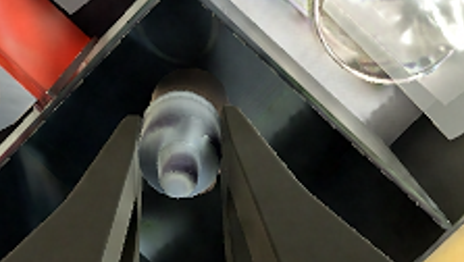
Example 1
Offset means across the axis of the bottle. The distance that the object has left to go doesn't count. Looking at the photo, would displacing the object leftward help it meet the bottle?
No
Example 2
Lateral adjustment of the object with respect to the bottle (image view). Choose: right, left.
Right
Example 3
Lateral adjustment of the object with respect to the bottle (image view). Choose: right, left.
Right
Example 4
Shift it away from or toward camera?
Away
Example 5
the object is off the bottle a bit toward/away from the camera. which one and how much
toward, 9 mm
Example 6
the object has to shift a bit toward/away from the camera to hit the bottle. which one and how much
away, 9 mm
